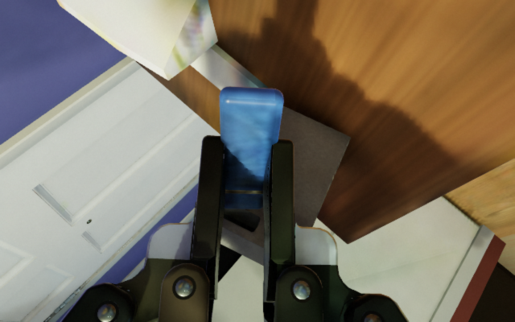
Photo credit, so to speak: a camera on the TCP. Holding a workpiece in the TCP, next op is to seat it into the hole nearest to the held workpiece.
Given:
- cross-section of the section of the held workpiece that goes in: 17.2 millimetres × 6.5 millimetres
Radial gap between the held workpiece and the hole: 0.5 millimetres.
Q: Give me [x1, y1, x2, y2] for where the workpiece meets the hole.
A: [170, 90, 340, 260]
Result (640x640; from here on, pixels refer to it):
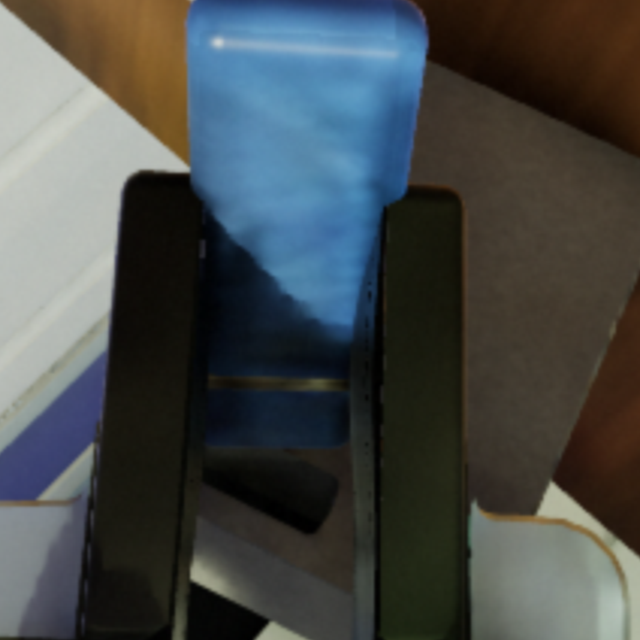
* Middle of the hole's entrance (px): [257, 473]
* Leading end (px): [270, 431]
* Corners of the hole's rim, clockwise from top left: [200, 408], [346, 482], [316, 540], [168, 464]
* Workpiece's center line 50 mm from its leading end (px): [313, 81]
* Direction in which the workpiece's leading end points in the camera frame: [-0.10, 0.61, 0.79]
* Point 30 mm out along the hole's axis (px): [278, 365]
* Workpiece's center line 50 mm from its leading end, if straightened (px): [321, 180]
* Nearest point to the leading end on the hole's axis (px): [266, 429]
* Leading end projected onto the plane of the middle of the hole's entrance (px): [261, 475]

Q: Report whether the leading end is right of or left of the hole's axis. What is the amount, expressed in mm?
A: Right, 0.5 mm

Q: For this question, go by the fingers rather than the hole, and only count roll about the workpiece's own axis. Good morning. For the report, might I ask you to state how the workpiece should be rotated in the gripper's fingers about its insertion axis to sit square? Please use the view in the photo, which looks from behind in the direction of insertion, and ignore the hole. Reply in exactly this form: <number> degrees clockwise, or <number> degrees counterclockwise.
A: 4 degrees clockwise

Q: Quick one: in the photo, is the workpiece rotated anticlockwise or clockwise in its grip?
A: It's rotated anticlockwise in its grip.

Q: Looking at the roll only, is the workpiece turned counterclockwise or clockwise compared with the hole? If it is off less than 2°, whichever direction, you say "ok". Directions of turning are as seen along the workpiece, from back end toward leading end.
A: Counterclockwise

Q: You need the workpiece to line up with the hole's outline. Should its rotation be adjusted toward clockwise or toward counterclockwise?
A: It should be adjusted toward clockwise.

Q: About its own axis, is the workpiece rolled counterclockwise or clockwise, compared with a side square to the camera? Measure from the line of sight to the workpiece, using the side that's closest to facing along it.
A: Counterclockwise

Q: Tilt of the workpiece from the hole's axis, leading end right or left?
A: Right

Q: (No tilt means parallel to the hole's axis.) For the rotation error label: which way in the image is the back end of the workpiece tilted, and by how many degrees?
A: Left, 2°

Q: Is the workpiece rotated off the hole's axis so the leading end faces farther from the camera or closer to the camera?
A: Closer

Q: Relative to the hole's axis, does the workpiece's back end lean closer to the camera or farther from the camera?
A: Farther
